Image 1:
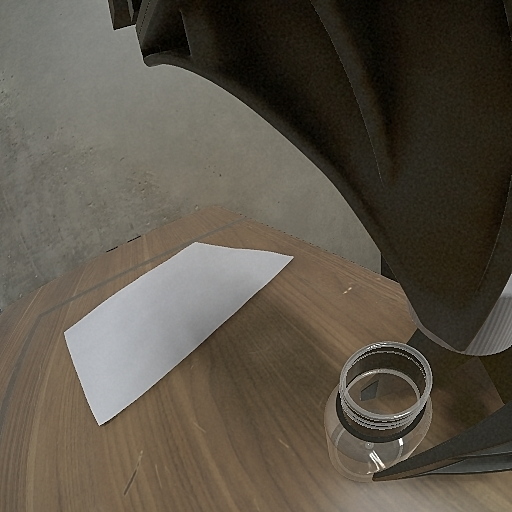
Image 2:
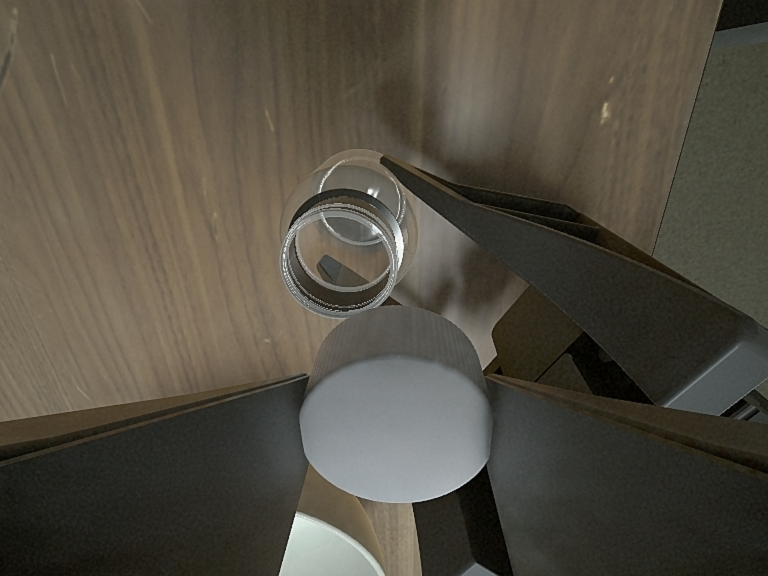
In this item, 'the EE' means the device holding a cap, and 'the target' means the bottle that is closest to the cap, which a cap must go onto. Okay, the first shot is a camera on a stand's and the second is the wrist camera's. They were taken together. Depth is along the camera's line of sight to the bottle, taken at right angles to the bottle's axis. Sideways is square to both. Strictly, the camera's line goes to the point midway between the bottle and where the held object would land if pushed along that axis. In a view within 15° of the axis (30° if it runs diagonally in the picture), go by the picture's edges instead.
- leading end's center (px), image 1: [470, 302]
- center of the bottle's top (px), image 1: [387, 376]
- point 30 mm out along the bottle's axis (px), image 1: [397, 311]
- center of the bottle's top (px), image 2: [338, 268]
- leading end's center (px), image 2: [400, 378]
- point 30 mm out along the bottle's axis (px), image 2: [319, 324]
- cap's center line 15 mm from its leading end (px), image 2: [400, 428]
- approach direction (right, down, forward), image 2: [0.03, -0.43, 0.90]
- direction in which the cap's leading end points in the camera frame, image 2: [0.03, -0.44, 0.90]
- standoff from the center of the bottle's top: 29.1 mm
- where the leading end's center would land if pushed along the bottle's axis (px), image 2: [399, 314]
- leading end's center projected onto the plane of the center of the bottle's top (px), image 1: [446, 366]
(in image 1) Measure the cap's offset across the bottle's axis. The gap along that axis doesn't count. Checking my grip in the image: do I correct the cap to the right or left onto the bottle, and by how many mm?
Left, 19.6 mm
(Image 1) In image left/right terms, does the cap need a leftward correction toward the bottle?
Yes
